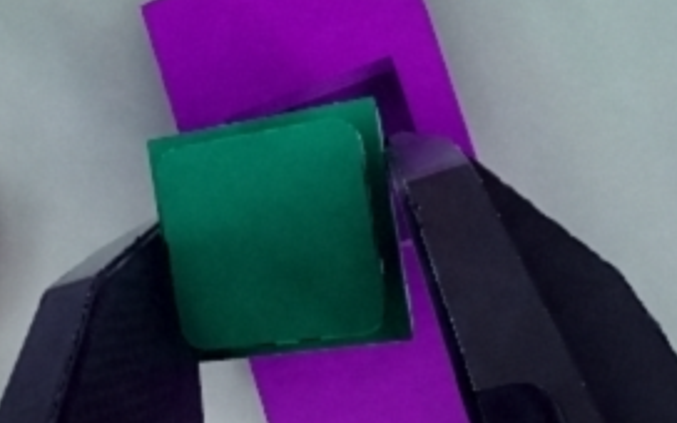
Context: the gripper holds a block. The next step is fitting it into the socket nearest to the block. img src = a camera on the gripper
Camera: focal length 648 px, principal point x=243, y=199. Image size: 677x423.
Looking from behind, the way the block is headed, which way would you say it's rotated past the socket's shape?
Clockwise.
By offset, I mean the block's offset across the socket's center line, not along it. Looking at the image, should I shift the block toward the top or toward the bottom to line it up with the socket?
Shift it toward the top of the image.
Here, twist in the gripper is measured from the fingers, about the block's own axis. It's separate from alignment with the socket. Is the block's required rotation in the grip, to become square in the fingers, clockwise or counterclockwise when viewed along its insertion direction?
Counterclockwise
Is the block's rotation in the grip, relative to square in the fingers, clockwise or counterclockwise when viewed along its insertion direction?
Clockwise
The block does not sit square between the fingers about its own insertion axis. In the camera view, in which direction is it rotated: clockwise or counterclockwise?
Clockwise
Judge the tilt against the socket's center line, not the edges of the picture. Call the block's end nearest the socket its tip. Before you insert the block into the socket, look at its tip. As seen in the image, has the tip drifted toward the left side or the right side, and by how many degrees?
The left side, 4 degrees
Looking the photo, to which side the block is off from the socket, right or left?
Left
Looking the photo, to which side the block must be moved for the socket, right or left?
Right
